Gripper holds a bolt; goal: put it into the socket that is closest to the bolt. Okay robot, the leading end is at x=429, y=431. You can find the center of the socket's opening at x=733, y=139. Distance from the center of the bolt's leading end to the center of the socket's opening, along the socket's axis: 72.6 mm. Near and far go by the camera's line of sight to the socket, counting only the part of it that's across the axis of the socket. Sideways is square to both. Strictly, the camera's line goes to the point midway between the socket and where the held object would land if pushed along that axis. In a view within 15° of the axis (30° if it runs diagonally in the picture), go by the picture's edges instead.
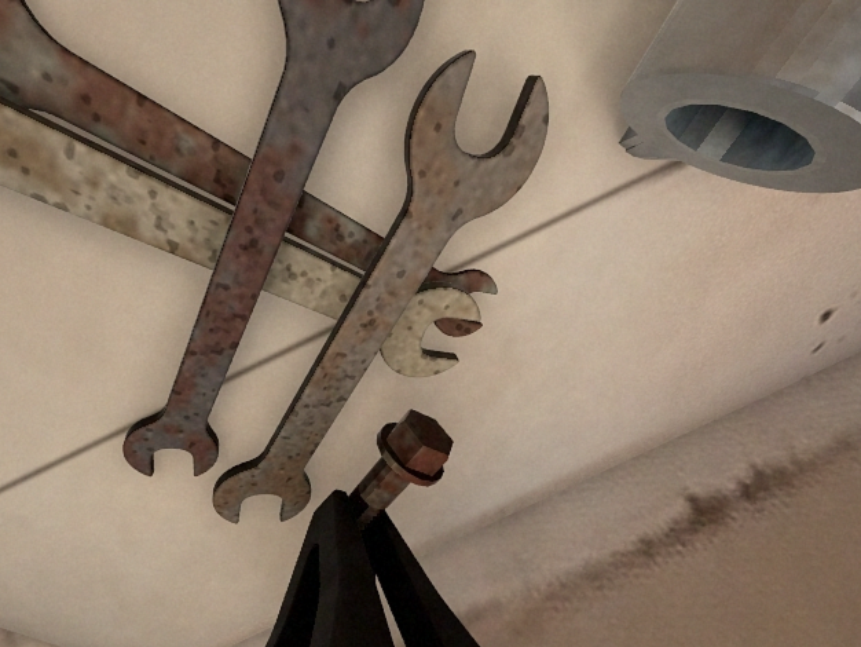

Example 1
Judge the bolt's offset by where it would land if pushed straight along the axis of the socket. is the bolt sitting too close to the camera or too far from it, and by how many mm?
too close to the camera, 9.9 mm
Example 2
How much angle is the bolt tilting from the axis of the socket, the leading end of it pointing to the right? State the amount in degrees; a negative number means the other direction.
8
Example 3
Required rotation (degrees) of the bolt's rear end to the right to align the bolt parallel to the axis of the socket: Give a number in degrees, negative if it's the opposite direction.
8
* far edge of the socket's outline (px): x=712, y=158
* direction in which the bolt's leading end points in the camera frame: [0.51, -0.71, -0.48]
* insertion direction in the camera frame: [0.41, -0.80, -0.44]
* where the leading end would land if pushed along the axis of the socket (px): x=653, y=83
